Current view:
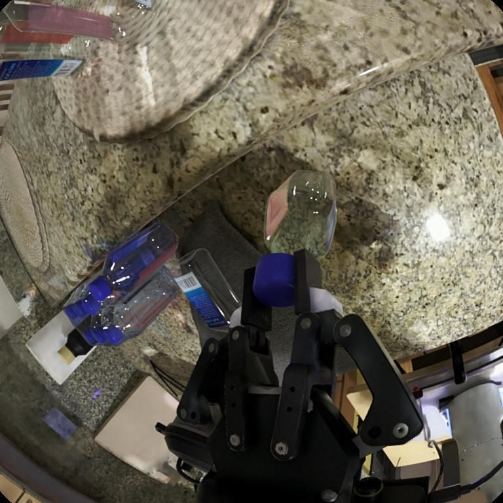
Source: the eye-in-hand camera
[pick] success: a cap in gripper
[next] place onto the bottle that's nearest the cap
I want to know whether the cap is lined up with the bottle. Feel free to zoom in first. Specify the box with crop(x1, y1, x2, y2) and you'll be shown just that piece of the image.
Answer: crop(230, 220, 330, 320)
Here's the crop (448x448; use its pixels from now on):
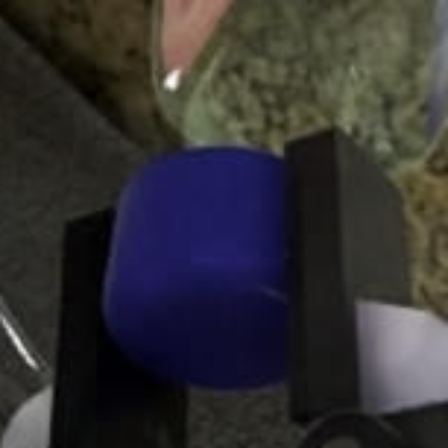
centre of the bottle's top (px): [263, 137]
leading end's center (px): [232, 220]
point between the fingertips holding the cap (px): [232, 200]
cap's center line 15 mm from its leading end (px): [221, 311]
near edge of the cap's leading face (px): [270, 150]
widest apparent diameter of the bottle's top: 164 px
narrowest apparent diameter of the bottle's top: 143 px
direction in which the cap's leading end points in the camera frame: [0.17, -0.73, 0.66]
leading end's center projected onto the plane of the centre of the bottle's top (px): [261, 148]
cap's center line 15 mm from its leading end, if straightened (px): [206, 282]
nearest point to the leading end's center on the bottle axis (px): [234, 209]
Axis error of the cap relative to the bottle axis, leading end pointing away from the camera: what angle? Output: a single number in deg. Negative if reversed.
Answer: -17
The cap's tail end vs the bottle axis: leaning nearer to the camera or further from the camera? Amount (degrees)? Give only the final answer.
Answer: 17° further
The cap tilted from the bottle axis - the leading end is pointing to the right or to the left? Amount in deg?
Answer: 13° left
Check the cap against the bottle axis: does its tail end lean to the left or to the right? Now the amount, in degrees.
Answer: 13° right
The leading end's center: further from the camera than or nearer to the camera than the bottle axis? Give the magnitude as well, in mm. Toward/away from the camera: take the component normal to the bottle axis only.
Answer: 2 mm further
